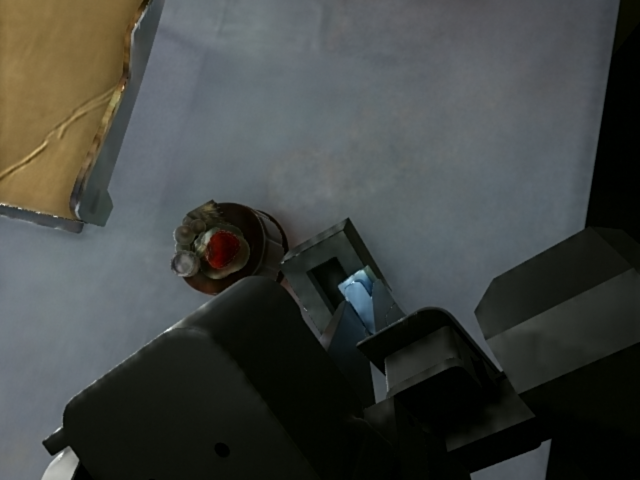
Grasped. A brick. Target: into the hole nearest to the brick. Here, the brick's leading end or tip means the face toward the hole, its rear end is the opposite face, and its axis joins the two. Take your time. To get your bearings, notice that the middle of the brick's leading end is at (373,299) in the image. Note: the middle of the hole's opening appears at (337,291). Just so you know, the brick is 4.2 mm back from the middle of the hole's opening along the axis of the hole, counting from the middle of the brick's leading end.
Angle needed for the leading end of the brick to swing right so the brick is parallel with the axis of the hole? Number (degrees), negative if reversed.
-12
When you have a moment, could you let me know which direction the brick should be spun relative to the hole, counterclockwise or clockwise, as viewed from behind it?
Clockwise
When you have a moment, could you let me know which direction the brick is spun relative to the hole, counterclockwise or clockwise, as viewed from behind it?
Counterclockwise
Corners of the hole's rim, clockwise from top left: (305,272), (335,256), (369,311), (338,325)
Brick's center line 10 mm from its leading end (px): (368,305)
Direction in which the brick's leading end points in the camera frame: [0.35, -0.15, 0.92]
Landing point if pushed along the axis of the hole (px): (373,296)
